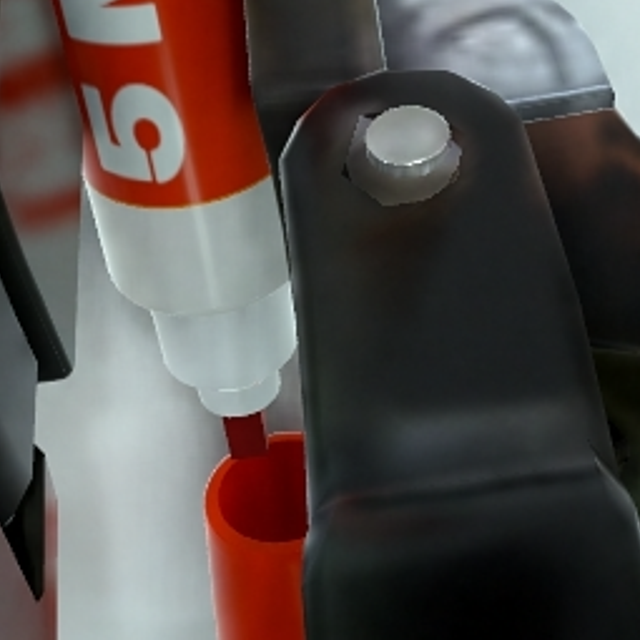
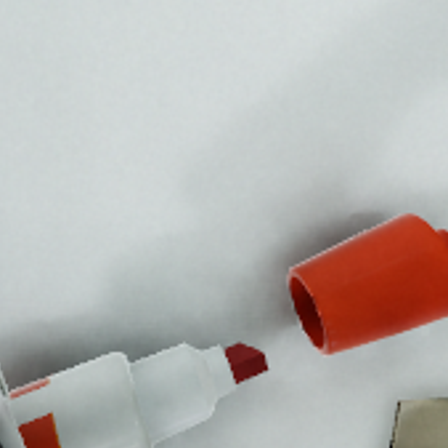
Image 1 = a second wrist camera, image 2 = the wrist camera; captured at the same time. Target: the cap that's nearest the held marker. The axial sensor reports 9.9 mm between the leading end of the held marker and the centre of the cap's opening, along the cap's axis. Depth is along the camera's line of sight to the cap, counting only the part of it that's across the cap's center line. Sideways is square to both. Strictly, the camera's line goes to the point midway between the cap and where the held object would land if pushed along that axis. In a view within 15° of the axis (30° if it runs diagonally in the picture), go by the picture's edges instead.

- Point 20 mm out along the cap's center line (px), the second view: (192, 358)
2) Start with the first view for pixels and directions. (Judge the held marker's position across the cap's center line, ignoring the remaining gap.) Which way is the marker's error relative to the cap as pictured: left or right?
Left
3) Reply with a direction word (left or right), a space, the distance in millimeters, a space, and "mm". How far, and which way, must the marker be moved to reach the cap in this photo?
right 2.2 mm
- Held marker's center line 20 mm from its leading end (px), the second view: (139, 408)
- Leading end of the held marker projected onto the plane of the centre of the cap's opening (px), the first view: (265, 525)
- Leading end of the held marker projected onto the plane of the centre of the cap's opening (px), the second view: (319, 332)
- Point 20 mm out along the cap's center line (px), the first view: (252, 321)
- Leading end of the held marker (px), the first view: (250, 444)
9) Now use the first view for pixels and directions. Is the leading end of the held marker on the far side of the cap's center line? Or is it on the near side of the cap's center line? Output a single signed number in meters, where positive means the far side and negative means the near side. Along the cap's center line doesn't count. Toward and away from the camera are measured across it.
-0.0036
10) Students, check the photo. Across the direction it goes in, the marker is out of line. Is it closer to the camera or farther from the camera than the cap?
Closer
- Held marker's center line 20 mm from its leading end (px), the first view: (212, 260)
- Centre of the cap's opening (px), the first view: (283, 489)
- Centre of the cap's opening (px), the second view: (306, 311)
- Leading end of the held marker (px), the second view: (263, 356)
